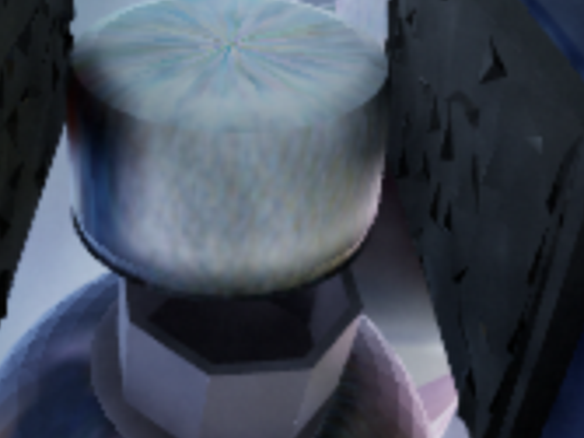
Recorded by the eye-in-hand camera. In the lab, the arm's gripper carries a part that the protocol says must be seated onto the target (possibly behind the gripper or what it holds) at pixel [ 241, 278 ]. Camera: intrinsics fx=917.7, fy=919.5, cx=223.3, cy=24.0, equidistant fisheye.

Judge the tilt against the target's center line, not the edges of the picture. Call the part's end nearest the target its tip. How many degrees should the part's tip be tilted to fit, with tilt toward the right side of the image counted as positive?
-6°
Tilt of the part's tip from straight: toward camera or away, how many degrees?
Toward, 8°
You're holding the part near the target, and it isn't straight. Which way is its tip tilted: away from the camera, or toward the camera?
toward
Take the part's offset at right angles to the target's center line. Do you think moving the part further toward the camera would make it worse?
No
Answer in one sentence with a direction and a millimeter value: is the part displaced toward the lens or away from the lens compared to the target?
It is displaced 4.4 mm away from the lens.
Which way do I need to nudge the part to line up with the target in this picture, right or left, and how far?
Right, 3.2 mm
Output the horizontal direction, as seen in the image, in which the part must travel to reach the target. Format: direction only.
right
